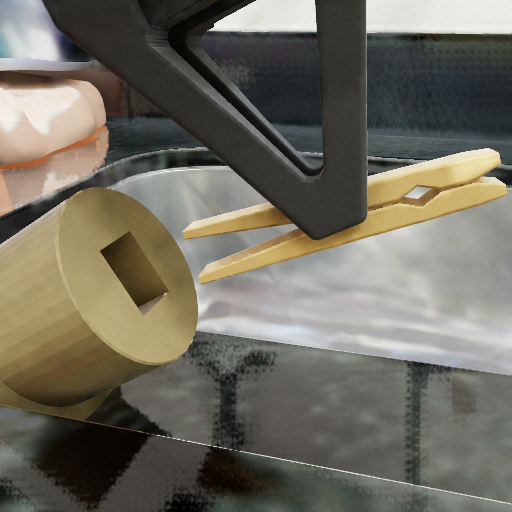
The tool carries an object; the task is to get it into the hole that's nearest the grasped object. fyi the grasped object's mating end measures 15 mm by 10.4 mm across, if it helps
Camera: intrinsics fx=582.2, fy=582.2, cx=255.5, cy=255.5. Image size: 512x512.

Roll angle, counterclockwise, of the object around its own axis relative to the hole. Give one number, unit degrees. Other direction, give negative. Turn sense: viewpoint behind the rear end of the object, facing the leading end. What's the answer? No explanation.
-1
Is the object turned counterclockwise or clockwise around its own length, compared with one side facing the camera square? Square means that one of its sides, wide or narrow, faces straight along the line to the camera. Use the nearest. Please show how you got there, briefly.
Across its leading end, its midline runs from [187, 226] to [205, 278]
Square to the camera, that would run from [189, 225] to [203, 279]
So it's rolled about 12° counterclockwise
=> Counterclockwise
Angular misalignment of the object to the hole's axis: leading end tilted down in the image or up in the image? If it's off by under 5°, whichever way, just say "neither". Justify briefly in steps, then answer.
Leading end at [196, 252]
50 mm back along its center line: [380, 203]
If it were straight, that would be at [359, 163]
The difference has a component of 46.6 px down in the image
At about 4.14 px/mm, that's 46.6 / 4.14 = 11.3 mm
Its rear end leans asin(11.3 / 50) = 13° that way, so its leading end points up in the image
=> Up
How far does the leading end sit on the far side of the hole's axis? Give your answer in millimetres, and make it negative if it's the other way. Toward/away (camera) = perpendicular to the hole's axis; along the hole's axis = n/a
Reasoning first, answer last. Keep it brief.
Leading end at [196, 252], hole at [136, 272]
Gap along the axis ≈ 18.6 mm
Pushed straight in, it lands at [146, 279]
Its miss has a component of 5.2 px away from the camera
Scale that way ≈ 2.14 px/mm
Offset = 5.2 / 2.14 = 2.4 mm
=> 2.4
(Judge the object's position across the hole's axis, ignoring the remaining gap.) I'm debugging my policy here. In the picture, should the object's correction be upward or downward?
Upward
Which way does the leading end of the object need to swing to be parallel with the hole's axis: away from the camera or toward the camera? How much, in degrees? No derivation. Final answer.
Away, 11°
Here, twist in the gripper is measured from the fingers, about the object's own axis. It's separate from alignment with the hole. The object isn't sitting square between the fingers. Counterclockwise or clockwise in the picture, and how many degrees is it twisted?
Clockwise, 3°
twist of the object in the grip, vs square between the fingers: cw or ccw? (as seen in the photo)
cw
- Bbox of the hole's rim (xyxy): [99, 230, 169, 316]
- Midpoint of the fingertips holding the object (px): [341, 224]
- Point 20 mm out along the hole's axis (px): [190, 241]
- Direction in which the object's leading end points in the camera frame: [-0.94, 0.24, 0.23]
